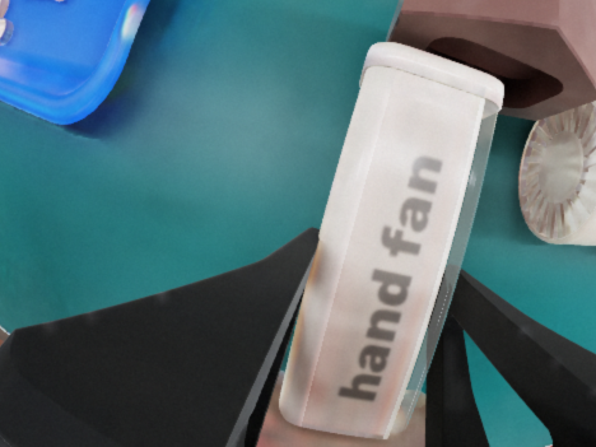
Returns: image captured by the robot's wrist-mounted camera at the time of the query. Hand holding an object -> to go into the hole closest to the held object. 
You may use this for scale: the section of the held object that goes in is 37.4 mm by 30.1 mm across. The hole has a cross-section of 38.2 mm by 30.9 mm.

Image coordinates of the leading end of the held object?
(431, 76)
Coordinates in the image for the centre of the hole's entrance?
(486, 78)
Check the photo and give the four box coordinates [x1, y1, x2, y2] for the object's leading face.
[362, 32, 515, 107]
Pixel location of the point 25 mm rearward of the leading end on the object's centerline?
(409, 162)
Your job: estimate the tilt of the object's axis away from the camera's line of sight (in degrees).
68
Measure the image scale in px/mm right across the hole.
3.6
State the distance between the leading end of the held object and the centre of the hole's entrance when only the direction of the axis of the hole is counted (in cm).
0.2
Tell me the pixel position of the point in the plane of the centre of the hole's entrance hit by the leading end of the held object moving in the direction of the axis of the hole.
(433, 69)
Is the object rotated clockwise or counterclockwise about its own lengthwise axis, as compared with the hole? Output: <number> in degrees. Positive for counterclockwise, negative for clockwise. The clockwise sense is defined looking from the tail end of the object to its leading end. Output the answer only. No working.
1
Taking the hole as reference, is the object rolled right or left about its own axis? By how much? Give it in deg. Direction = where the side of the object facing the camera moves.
1 degree left
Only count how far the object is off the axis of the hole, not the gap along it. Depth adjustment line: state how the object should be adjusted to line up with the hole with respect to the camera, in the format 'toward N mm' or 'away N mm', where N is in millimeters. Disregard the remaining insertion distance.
toward 2 mm
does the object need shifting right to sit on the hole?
yes
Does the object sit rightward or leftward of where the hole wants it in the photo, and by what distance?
Leftward, 15 mm
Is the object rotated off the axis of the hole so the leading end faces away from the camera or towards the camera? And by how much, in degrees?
1 degree towards
